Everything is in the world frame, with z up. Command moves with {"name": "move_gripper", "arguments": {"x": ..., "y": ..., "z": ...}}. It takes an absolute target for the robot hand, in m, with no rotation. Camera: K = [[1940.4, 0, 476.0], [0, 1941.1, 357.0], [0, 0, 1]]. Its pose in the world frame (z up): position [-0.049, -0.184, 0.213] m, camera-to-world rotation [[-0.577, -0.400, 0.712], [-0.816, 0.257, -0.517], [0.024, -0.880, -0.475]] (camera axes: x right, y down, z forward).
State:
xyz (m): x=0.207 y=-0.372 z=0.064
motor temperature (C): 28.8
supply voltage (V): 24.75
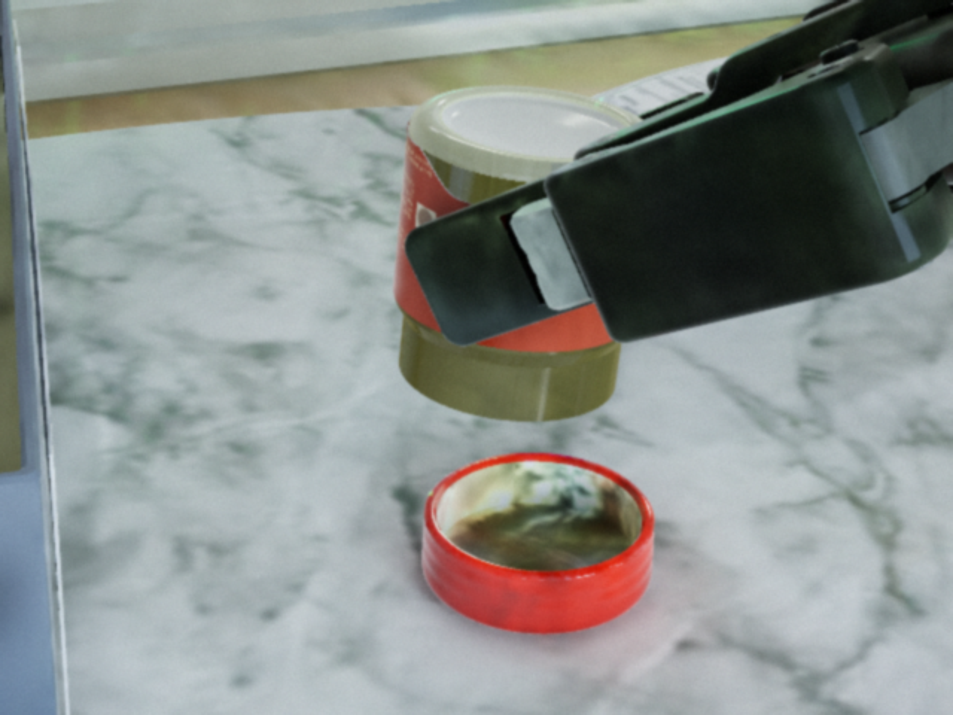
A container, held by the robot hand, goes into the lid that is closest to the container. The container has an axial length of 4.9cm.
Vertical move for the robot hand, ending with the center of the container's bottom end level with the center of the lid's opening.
{"name": "move_gripper", "arguments": {"x": 0.207, "y": -0.372, "z": 0.036}}
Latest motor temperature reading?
28.8 C
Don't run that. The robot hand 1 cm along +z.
{"name": "move_gripper", "arguments": {"x": 0.207, "y": -0.372, "z": 0.074}}
